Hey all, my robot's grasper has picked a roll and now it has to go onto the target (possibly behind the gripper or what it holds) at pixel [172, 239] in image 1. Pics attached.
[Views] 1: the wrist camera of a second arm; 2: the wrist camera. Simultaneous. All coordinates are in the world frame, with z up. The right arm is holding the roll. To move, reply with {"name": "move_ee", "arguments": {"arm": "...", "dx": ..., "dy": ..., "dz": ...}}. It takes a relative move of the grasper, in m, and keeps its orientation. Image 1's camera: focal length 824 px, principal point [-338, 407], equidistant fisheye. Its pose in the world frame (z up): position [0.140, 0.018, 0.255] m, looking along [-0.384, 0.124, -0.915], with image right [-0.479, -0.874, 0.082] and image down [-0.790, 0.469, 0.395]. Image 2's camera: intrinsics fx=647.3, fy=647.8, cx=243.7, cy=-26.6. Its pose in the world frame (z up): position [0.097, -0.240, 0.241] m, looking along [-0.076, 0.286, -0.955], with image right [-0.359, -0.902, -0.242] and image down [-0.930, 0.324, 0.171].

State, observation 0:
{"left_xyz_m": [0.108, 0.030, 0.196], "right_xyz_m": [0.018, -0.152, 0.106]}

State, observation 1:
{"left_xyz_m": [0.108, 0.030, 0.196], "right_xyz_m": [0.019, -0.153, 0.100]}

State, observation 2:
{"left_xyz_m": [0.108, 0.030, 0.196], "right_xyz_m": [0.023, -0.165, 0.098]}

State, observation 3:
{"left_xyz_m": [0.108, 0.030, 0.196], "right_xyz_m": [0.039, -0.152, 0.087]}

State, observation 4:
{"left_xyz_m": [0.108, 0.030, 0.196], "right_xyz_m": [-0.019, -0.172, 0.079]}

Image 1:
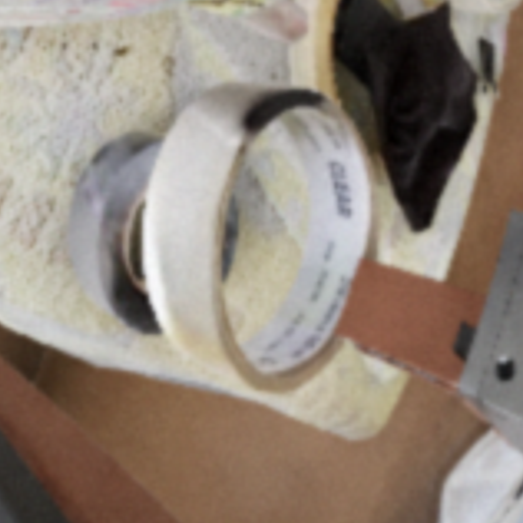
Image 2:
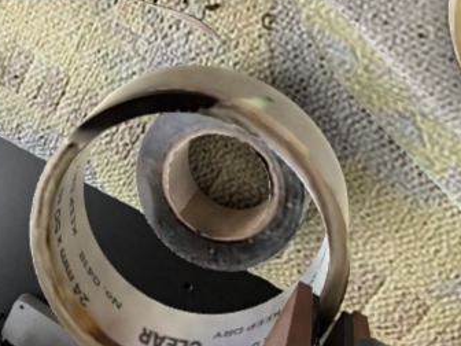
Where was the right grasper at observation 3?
[0.039, -0.152, 0.087]
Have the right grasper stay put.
{"name": "move_ee", "arguments": {"arm": "right", "dx": 0.000, "dy": 0.000, "dz": 0.000}}
